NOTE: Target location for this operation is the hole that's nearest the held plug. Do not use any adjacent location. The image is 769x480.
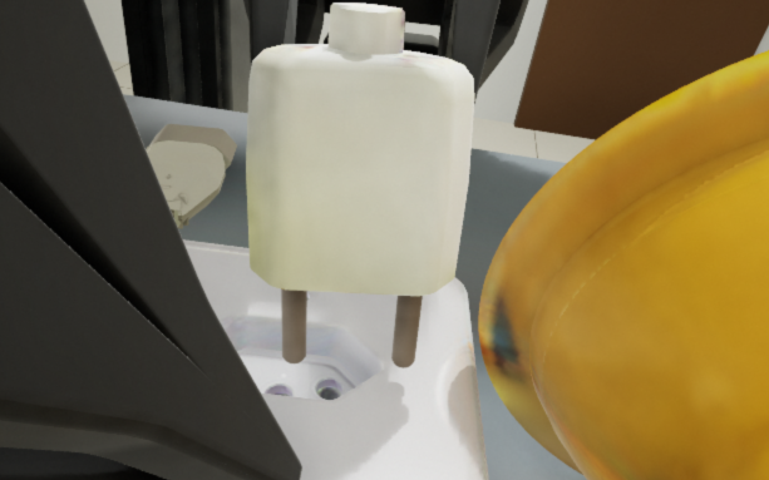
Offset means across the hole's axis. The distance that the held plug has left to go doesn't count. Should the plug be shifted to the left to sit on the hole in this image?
Yes
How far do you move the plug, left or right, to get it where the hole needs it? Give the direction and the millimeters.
12.2 mm left
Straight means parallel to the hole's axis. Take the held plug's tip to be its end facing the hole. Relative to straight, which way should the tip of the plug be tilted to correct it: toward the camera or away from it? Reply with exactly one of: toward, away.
away
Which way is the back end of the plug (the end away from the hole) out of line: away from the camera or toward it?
Away from the camera
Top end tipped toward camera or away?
away
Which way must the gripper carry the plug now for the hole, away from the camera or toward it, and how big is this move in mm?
Away from the camera, 5.3 mm.
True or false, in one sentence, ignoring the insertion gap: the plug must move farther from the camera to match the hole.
True, it must move farther from the camera.
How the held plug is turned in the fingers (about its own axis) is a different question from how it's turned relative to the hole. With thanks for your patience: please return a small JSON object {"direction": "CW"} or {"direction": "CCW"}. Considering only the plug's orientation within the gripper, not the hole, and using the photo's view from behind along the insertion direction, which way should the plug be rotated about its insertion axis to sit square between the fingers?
{"direction": "CW"}
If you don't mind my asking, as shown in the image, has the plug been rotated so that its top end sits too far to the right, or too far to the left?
Its top end sits 3° too far to the left.
